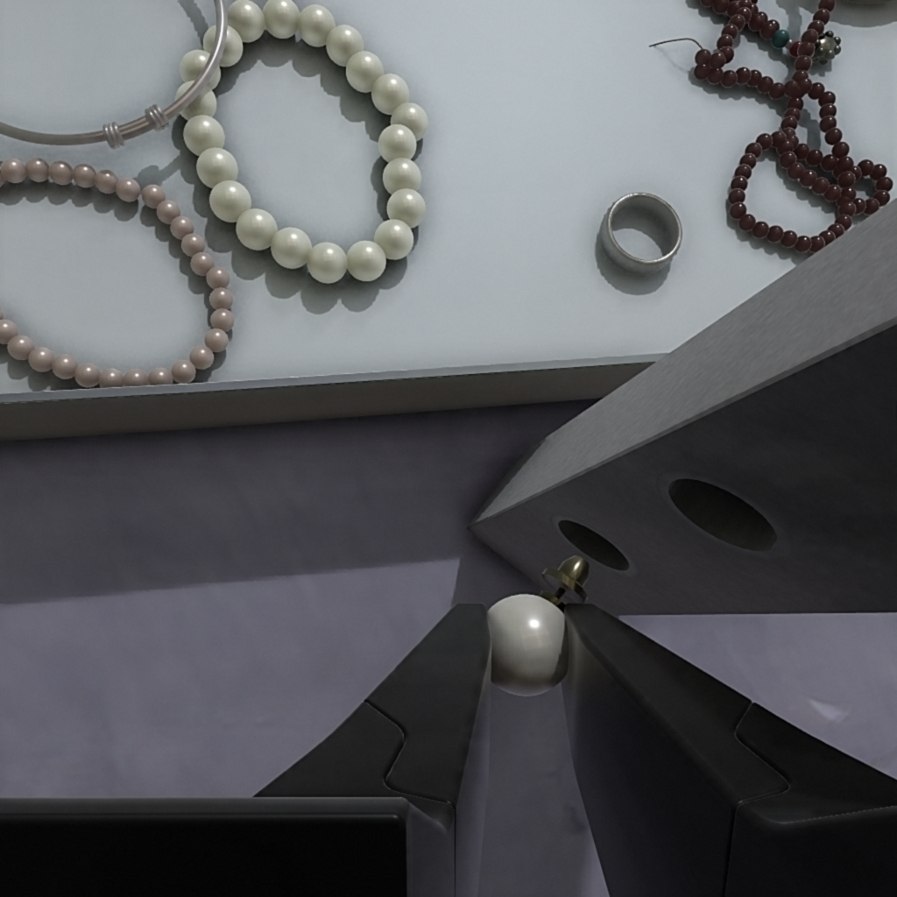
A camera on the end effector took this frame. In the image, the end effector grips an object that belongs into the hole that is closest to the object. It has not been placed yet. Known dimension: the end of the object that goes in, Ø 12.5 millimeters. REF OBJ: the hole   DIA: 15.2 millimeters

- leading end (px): (582, 559)
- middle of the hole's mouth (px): (720, 515)
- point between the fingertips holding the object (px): (514, 640)
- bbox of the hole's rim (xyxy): [668, 478, 777, 550]
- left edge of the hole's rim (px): (669, 484)
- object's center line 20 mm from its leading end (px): (498, 682)
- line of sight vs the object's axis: 75°
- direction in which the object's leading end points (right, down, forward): [0.59, -0.76, 0.28]
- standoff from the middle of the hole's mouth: 13.5 mm
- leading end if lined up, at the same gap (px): (668, 600)
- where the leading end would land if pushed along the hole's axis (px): (634, 482)
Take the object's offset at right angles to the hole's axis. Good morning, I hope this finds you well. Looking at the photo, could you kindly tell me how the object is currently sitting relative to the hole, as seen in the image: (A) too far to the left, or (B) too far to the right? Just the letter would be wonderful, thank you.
A
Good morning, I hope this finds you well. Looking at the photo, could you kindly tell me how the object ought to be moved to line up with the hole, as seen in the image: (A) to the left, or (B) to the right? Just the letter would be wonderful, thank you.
B
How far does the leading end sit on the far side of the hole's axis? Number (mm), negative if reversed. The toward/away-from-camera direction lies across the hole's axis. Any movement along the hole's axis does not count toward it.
6.0
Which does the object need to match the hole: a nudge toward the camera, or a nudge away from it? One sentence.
It needs a nudge toward the camera.
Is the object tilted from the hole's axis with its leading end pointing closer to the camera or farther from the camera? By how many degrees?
0°
